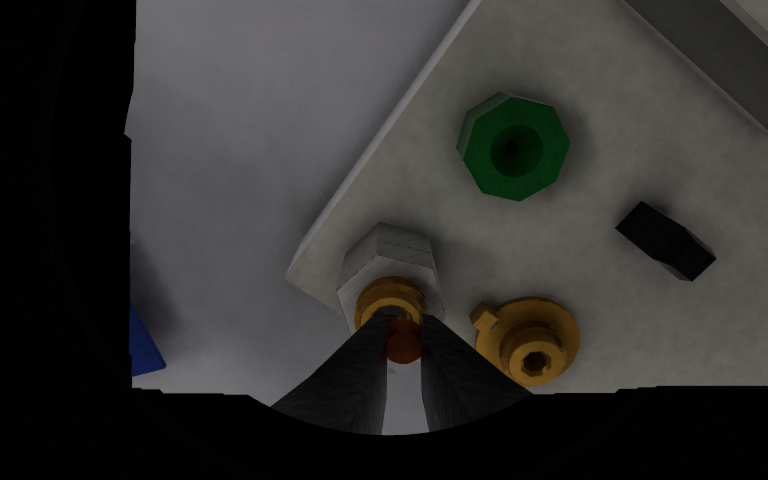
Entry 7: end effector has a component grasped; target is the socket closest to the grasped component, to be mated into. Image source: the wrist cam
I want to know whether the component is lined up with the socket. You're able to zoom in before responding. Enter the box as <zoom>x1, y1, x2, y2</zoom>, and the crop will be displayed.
<zoom>320, 250, 470, 400</zoom>
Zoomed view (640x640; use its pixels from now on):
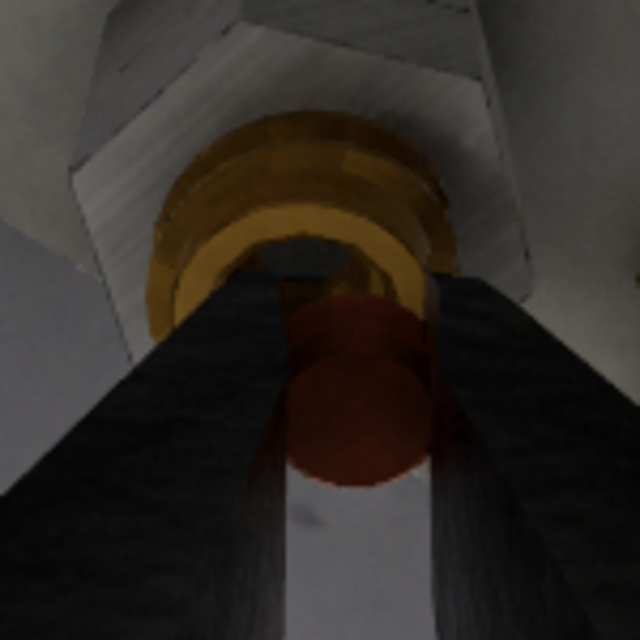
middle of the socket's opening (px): (303, 321)
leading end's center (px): (353, 362)
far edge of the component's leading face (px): (353, 439)
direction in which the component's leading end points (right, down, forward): [0.01, -0.35, 0.94]
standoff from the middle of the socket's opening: 14.5 mm
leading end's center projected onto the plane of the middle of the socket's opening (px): (350, 253)
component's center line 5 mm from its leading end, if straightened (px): (354, 404)
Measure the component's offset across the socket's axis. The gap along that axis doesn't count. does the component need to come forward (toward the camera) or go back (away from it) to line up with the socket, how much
back, 5.7 mm
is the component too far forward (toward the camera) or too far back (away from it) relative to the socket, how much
too far forward, 5.7 mm
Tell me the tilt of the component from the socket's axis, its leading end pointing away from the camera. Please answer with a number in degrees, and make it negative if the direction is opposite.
1
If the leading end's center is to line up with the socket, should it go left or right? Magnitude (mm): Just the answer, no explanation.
left, 3.5 mm
